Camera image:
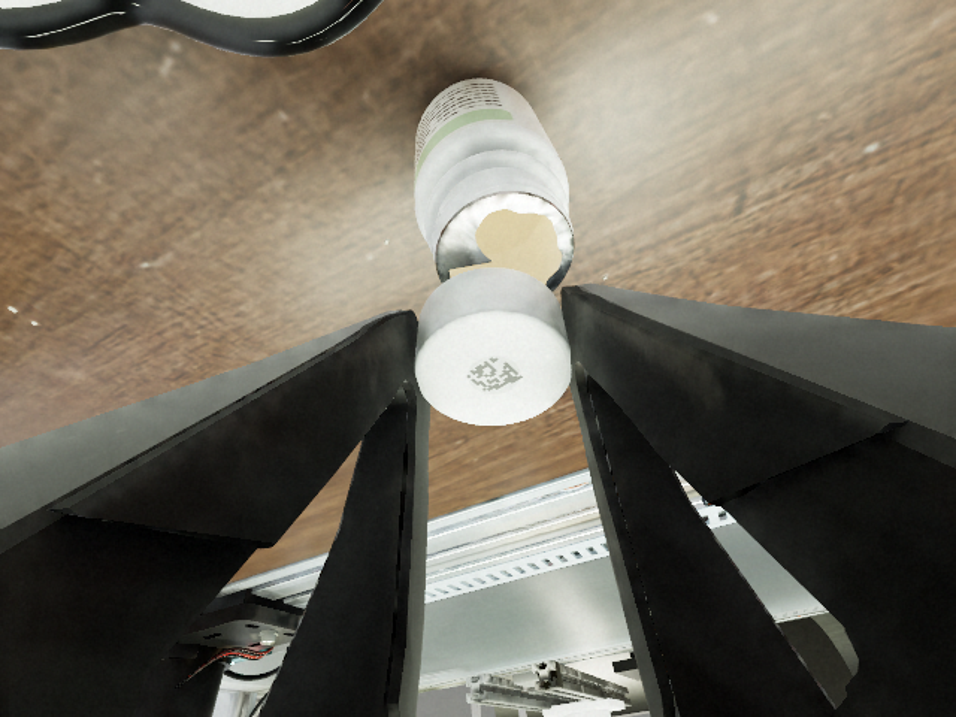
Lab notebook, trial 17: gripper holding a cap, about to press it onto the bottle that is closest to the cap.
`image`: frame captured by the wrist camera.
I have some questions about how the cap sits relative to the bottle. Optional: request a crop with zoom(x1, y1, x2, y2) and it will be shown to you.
zoom(290, 130, 670, 510)
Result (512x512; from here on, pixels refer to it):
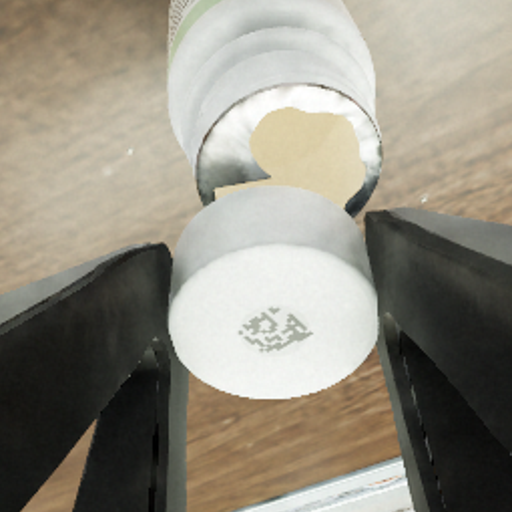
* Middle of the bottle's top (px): (289, 176)
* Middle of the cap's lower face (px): (270, 270)
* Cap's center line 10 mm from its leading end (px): (273, 321)
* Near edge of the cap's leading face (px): (251, 185)
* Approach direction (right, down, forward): [-0.09, -0.72, 0.69]
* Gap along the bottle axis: 0.0023 m
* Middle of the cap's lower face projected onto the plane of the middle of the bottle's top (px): (268, 258)
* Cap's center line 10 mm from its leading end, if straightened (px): (280, 326)

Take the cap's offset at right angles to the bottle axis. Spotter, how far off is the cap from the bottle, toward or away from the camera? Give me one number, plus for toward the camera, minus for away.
-12.2 mm

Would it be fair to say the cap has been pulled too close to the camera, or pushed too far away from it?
pushed

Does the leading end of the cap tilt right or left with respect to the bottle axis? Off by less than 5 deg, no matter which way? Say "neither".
neither

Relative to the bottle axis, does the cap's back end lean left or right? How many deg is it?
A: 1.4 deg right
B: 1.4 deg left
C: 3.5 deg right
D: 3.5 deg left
D

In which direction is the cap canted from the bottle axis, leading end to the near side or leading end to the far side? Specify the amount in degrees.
Far side, 5.2 deg

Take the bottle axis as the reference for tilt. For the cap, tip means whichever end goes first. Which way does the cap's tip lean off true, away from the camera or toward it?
Away
